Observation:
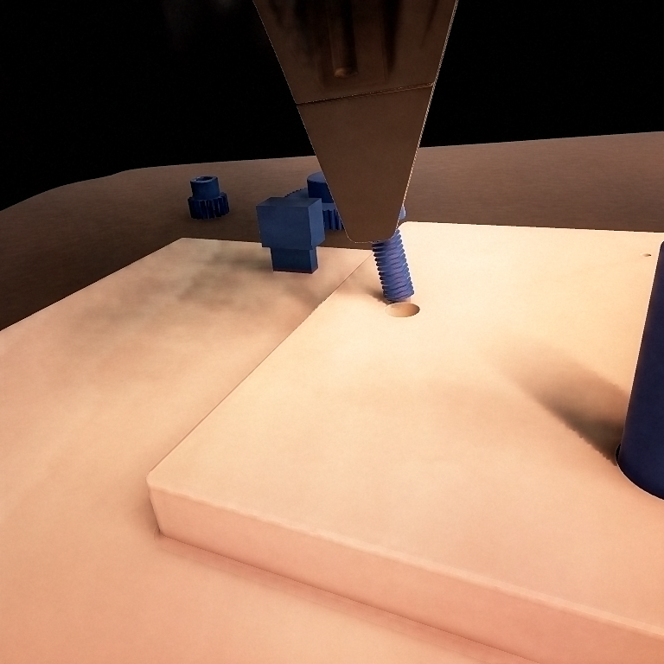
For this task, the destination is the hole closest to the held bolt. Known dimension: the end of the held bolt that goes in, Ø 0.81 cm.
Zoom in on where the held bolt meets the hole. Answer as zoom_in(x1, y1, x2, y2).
zoom_in(350, 230, 480, 360)
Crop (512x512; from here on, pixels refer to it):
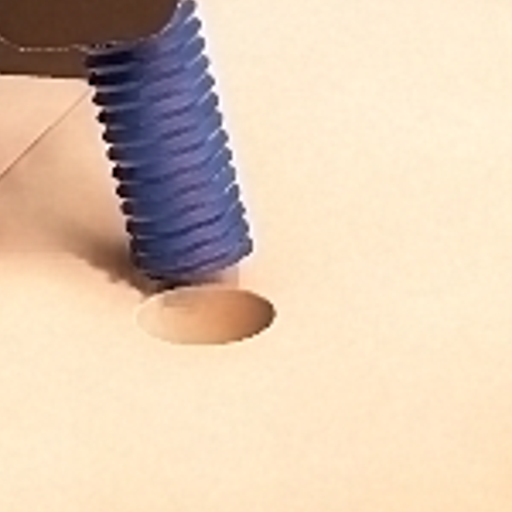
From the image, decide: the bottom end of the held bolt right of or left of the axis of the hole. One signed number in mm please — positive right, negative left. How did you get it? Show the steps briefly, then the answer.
Leading end at x=194, y=258, hole at x=204, y=313
Gap along the axis ≈ 1.8 mm
Pushed straight in, it lands at x=195, y=281
Its miss has a component of 8.7 px left
Scale that way ≈ 15.04 px/mm
Offset = 8.7 / 15.04 = 0.6 mm
Answer: -0.6
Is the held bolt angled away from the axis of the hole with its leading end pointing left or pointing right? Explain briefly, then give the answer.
Leading end at x=194, y=258
10 mm back along its center line: x=160, y=119
If it were straight, that would be at x=190, y=118
The difference has a component of 30.3 px left
At about 15.3 px/mm, that's 30.3 / 15.3 = 2.0 mm
Its top leans asin(2.0 / 10) = 12° that way, so its leading end points right
Answer: right
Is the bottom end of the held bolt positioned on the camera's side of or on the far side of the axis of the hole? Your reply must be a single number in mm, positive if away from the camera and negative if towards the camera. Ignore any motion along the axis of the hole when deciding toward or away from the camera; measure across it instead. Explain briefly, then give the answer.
Leading end at x=194, y=258, hole at x=204, y=313
Gap along the axis ≈ 1.8 mm
Pushed straight in, it lands at x=195, y=281
Its miss has a component of 31.8 px away from the camera
Scale that way ≈ 6.36 px/mm
Offset = 31.8 / 6.36 = 5.0 mm
Answer: +5.0
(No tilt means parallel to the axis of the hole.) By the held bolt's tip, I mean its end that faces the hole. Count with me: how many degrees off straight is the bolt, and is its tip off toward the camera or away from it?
5 degrees, toward the camera.
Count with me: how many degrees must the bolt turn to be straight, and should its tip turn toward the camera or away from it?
5 degrees, away from the camera.
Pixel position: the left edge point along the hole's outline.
x=136, y=315
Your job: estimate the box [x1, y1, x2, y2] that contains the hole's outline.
[136, 285, 272, 343]
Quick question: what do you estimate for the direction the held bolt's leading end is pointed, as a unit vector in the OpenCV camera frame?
[0.27, 0.89, 0.36]
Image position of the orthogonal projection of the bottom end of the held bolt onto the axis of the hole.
x=204, y=289
